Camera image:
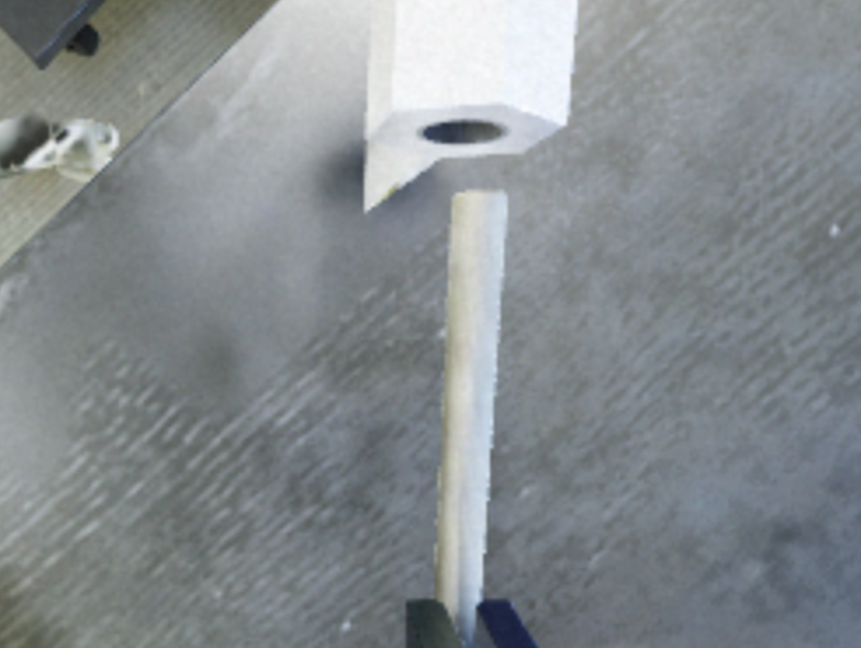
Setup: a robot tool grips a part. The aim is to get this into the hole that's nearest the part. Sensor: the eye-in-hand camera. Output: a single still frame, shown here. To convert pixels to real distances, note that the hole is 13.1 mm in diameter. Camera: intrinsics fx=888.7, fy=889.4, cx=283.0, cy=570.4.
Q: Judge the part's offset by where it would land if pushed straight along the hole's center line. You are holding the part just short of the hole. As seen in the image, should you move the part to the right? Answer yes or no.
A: No
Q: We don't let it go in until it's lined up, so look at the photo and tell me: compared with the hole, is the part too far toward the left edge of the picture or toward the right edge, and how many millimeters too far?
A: Toward the right edge, 3.5 mm
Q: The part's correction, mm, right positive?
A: -3.5 mm
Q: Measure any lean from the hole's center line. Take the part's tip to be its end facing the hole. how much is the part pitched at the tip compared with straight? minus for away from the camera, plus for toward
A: +9°
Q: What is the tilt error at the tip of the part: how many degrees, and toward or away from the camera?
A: 9° toward the camera
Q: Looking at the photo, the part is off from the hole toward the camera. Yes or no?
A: Yes
